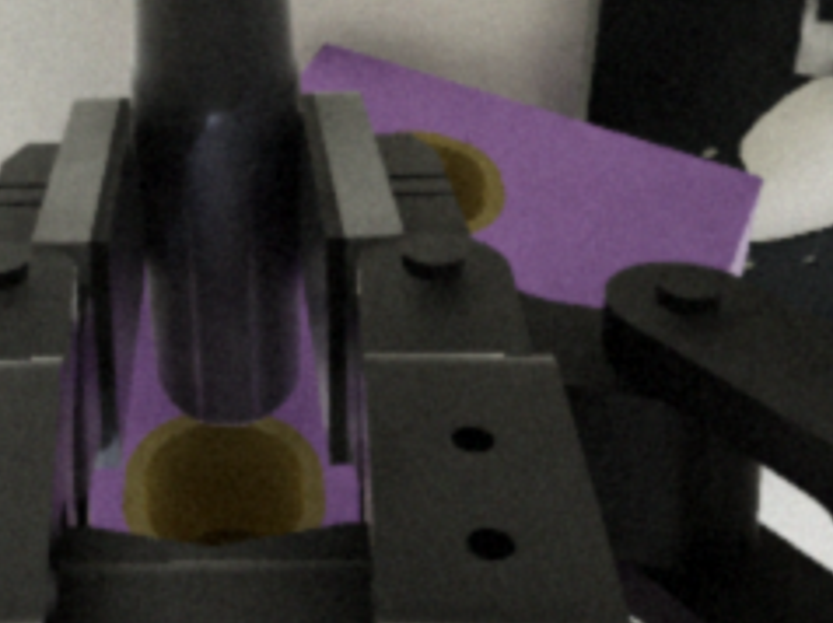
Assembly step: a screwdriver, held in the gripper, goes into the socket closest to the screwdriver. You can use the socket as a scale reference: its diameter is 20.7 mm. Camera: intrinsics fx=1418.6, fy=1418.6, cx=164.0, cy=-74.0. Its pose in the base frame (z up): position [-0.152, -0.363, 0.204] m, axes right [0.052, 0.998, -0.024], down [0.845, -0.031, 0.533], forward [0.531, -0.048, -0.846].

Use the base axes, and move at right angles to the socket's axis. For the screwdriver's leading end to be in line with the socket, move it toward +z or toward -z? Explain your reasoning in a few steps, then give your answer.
Move to the right ≈ -1.3 mm, along [0.00, 1.00, -0.02]
Move away from the viewer ≈ -5.2 mm, along [0.00, -0.02, -1.00]
z: -1.3 × -0.02 + -5.2 × -1.0 = 5.2 mm
Answer: +z
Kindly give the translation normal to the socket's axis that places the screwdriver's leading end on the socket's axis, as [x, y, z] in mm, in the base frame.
[0.0, -1.2, 5.3]
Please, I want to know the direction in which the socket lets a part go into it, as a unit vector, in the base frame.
[1.00, 0.00, 0.00]
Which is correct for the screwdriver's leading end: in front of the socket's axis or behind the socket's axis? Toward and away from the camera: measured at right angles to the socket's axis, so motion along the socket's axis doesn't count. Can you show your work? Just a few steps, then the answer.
Leading end at x=229, y=380, socket at x=223, y=488
Gap along the axis ≈ 13.8 mm
Pushed straight in, it lands at x=232, y=452
Its miss has a component of 35.6 px away from the viewer
Scale that way ≈ 6.8 px/mm
Offset = 35.6 / 6.8 = 5.2 mm
Answer: behind
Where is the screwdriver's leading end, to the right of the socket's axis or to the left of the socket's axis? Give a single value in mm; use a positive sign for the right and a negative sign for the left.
1.3
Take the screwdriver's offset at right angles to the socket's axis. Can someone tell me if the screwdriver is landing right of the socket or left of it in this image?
It's landing right of it.
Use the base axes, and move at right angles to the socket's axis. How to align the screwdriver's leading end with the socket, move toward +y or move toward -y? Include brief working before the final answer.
Move to the right ≈ -1.3 mm, along [0.00, 1.00, -0.02]
Move away from the viewer ≈ -5.2 mm, along [0.00, -0.02, -1.00]
y: -1.3 × 1.0 + -5.2 × -0.02 = -1.2 mm
Answer: -y
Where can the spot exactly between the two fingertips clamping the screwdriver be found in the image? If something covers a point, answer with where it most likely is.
x=219, y=204
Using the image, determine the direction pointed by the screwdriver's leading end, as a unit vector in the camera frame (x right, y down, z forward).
[0.06, 0.85, 0.53]
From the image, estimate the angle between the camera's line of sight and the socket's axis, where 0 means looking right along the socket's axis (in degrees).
36 deg
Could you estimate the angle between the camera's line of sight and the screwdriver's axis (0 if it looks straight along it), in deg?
40 deg
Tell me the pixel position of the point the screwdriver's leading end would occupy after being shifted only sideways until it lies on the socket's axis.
x=220, y=415
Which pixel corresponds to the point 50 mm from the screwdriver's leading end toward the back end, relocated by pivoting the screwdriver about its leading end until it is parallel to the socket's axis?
x=216, y=54
